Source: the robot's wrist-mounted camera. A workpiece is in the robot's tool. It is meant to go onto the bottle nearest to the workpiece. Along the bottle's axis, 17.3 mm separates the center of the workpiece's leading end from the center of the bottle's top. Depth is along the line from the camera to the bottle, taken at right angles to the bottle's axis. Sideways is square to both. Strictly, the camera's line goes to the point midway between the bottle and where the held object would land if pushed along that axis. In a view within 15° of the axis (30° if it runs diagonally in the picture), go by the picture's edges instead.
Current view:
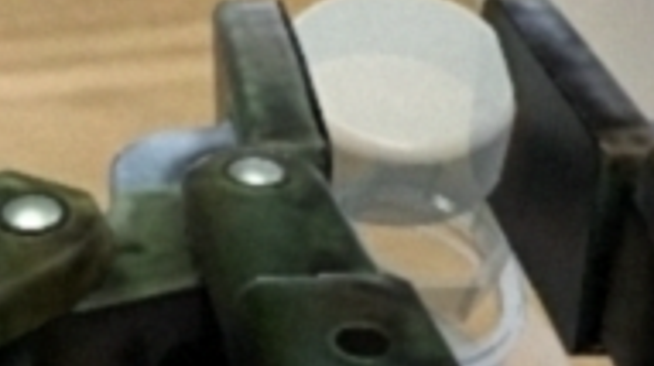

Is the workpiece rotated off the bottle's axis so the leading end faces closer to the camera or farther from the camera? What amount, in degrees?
1° closer
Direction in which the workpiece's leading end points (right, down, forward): [0.04, 0.73, 0.68]

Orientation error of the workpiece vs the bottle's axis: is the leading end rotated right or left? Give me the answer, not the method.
Right

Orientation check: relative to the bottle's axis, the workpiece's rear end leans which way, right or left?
Left
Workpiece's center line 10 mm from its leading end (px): [396, 70]
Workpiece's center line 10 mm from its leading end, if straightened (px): [405, 75]

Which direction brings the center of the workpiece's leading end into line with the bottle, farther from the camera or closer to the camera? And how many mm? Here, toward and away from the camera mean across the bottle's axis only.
5.5 mm farther

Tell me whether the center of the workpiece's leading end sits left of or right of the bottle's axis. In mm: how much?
7.6 mm left
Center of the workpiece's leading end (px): [384, 136]
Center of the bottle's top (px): [428, 219]
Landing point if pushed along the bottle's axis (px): [353, 230]
